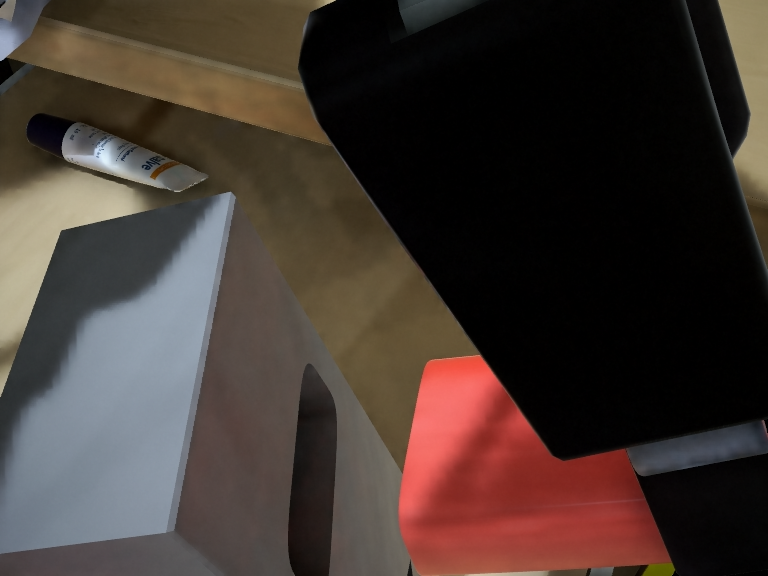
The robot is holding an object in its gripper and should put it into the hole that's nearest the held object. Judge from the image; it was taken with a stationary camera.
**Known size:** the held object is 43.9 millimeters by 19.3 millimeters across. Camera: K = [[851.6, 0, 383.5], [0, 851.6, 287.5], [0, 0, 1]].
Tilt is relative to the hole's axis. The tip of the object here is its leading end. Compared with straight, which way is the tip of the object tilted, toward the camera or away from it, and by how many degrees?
Away from the camera, 3°
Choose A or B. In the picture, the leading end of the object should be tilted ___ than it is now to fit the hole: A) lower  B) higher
A
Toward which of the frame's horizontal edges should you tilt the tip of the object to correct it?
Toward the bottom edge
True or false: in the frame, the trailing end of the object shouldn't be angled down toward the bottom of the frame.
True
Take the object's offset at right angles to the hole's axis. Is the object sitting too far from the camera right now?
No
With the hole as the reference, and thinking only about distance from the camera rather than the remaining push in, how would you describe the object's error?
Closer to the camera than the target
